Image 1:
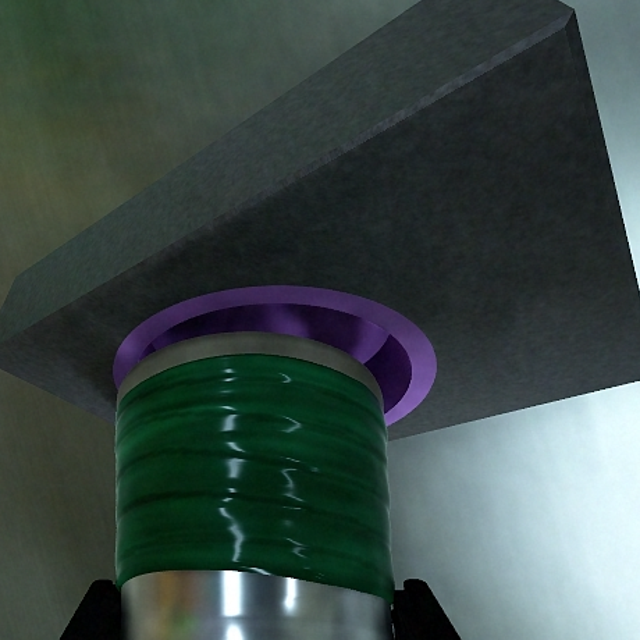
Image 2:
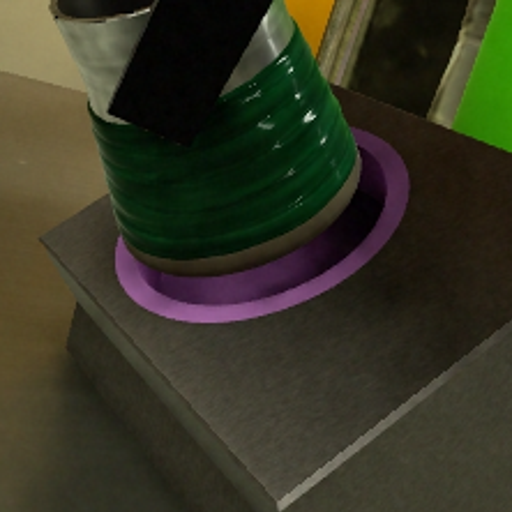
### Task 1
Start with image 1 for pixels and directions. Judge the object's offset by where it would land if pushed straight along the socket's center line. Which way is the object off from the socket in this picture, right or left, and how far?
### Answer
Left, 5.2 mm
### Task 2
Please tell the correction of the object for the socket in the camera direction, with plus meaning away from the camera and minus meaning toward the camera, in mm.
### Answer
-3.3 mm
